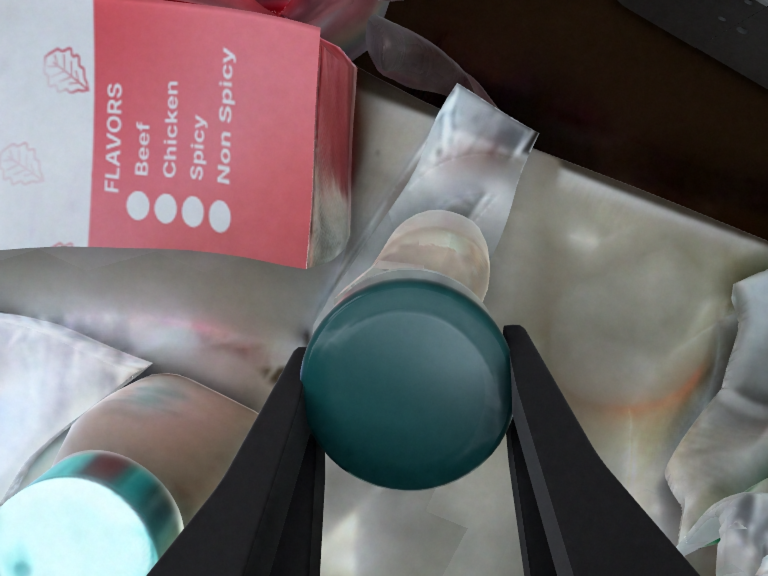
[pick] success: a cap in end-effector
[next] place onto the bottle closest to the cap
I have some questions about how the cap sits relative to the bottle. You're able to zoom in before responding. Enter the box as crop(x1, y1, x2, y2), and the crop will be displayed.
crop(300, 230, 570, 500)
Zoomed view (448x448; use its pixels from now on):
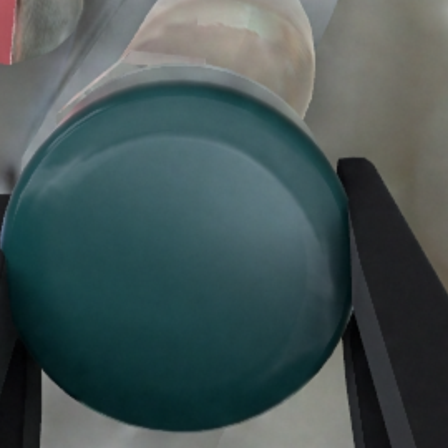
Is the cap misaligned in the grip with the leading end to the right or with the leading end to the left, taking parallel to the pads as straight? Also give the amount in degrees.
1° left
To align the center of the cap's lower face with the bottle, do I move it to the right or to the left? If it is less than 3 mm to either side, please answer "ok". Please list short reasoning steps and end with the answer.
Leading end at [182, 213], bottle at [151, 166]
Gap along the axis ≈ 24.1 mm
Pushed straight on, it lands at [188, 172]
Its miss has a component of 37.2 px to the right
Scale that way ≈ 7.2 px/mm
Offset = 37.2 / 7.2 = 5.2 mm
So: Left
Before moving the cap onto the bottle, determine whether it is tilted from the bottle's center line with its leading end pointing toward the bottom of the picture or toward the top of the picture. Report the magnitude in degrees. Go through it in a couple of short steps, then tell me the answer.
Leading end at [182, 213]
20 mm back along its center line: [178, 260]
If it were straight, that would be at [174, 261]
The difference has a component of 0.9 px toward the top of the picture
At about 9.79 px/mm, that's 0.9 / 9.79 = 0.1 mm
Its back end leans asin(0.1 / 20) = 0° that way
So: 0°
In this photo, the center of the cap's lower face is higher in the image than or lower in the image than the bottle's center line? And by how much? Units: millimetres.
0.6 mm lower
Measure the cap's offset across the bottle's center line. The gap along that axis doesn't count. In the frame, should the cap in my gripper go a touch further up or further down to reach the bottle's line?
up
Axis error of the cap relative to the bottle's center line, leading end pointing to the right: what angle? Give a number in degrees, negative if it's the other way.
-1
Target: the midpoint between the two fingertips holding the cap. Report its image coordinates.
[180, 206]
